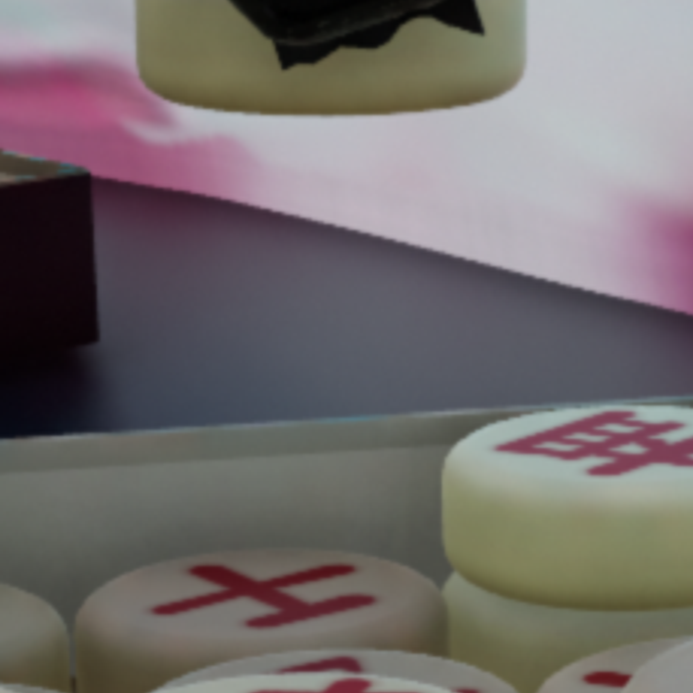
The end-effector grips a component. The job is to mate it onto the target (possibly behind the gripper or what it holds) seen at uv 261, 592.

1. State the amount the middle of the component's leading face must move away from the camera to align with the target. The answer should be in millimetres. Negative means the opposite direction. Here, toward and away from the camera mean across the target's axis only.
0.6

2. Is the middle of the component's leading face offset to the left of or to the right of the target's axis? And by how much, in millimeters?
Right, 6.2 mm

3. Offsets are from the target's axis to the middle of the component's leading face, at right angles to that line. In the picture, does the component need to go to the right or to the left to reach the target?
It needs to go to the left.

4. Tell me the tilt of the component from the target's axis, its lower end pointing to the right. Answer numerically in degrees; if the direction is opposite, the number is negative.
-1

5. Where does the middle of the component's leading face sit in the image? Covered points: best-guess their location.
(332, 91)

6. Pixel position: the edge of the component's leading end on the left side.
(138, 94)

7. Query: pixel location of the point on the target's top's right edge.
(445, 585)

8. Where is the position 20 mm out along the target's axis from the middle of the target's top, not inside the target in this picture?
(250, 315)

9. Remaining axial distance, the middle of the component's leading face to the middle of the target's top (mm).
35.6 mm

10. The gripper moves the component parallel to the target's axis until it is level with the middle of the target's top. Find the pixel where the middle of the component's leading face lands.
(349, 591)
